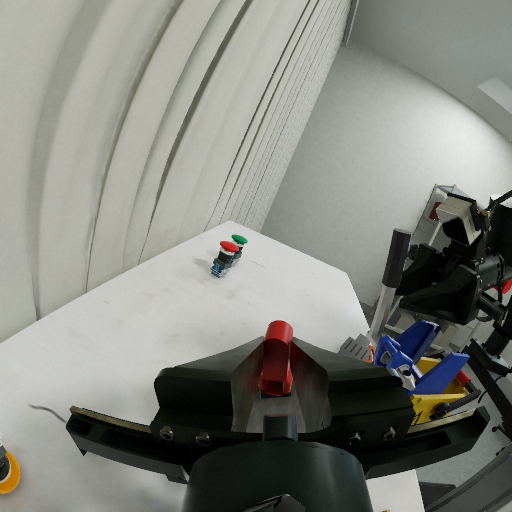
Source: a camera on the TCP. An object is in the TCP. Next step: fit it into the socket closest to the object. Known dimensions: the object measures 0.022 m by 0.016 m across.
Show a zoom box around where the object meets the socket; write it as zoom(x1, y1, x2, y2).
zoom(210, 320, 330, 440)
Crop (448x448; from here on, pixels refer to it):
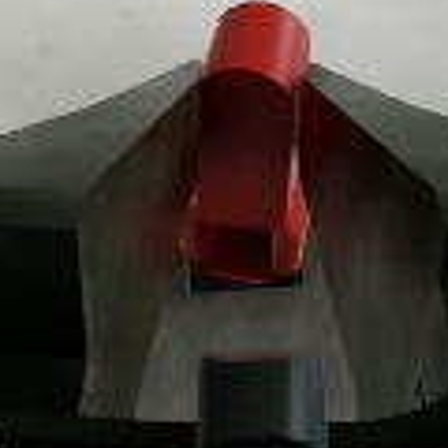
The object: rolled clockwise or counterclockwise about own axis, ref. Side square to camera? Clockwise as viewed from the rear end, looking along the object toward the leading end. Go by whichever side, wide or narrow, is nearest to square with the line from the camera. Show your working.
Across its leading end, its midline runs from (215, 245) to (277, 255)
Square to the camera, that would run from (214, 249) to (277, 251)
So it's rolled about 9° clockwise
Answer: Clockwise
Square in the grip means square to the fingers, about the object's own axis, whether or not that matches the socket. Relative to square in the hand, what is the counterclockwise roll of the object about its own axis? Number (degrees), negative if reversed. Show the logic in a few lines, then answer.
Across its leading end, its midline runs from (215, 245) to (277, 255)
Square in the fingers, that would run from (214, 250) to (277, 250)
So it's rolled about 11° clockwise
Answer: -11
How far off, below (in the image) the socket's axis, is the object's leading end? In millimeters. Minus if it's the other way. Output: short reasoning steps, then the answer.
Leading end at (246, 250), socket at (246, 243)
Gap along the axis ≈ 3.1 mm
Pushed straight in, it lands at (245, 253)
Its miss has a component of 9.8 px down in the image
Scale that way ≈ 4.8 px/mm
Offset = 9.8 / 4.8 = 2.0 mm
Answer: 2.0
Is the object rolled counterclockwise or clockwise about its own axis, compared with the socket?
Clockwise
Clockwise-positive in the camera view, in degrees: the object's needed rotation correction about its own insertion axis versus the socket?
-16°
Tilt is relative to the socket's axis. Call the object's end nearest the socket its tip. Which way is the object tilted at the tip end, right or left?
Left
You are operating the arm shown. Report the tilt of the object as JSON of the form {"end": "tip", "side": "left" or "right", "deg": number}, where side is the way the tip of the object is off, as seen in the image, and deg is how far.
{"end": "tip", "side": "left", "deg": 2}
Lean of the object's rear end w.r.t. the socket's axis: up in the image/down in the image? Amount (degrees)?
Up, 23 degrees
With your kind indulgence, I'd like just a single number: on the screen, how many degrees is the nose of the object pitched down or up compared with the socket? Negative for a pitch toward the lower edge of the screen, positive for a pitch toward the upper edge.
-23°
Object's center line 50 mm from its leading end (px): (253, 73)
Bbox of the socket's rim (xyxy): [180, 193, 314, 293]
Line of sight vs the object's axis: 35 degrees
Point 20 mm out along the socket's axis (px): (247, 220)
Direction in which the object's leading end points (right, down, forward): [0.02, 0.89, 0.46]
